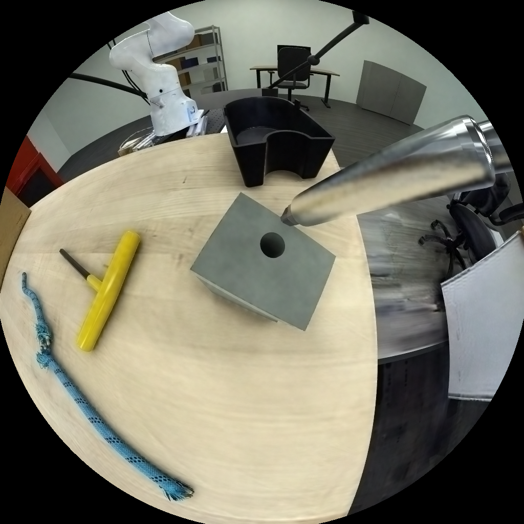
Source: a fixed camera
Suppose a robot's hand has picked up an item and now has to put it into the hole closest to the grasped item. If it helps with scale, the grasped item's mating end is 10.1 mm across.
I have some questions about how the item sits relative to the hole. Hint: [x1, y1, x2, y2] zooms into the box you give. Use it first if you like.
[220, 150, 360, 290]
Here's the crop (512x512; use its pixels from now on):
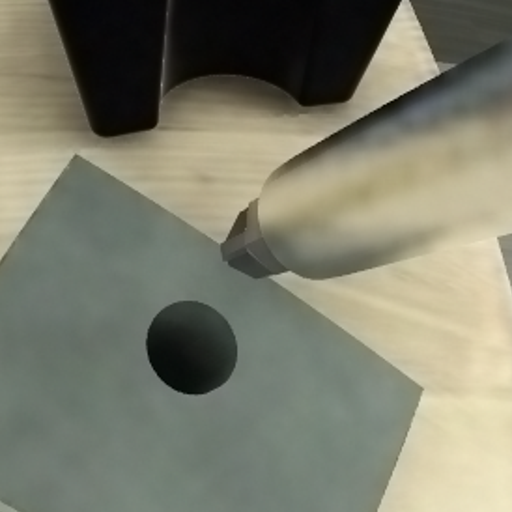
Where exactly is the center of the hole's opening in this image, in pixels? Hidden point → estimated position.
(192, 347)
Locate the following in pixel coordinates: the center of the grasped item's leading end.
(231, 254)
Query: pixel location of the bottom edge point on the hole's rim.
(193, 395)
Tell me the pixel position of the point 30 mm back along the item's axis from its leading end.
(446, 165)
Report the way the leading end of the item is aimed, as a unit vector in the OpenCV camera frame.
[-0.34, -0.01, 0.94]
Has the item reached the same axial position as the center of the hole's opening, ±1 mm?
No
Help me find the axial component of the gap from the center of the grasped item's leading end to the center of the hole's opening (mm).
19.0 mm
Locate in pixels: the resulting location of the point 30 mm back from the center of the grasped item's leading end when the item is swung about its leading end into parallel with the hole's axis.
(419, 94)
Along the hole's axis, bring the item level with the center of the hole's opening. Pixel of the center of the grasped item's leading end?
(170, 307)
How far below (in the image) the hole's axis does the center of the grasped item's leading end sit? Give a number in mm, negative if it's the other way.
-4.8
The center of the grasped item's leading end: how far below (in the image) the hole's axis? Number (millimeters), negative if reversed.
-4.8
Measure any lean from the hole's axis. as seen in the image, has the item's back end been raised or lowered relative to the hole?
it's been lowered.
